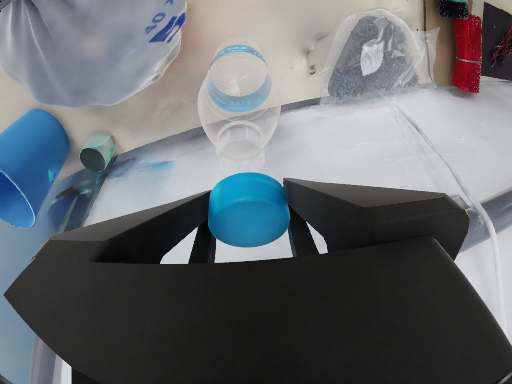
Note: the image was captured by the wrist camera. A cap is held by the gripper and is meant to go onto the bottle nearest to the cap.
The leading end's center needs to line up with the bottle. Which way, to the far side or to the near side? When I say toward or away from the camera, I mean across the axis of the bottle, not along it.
Far side

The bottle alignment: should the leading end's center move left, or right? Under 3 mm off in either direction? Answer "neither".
neither

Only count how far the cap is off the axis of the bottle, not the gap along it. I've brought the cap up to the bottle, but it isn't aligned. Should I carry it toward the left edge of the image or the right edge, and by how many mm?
The left edge, 2.2 mm
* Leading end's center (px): (247, 200)
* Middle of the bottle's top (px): (241, 158)
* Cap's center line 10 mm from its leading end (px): (249, 219)
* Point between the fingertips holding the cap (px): (248, 197)
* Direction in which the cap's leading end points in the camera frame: [-0.07, -0.71, 0.71]
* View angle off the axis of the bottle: 37°
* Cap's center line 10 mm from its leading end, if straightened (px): (249, 219)
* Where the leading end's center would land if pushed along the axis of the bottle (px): (245, 153)
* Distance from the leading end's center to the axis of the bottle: 3.6 mm
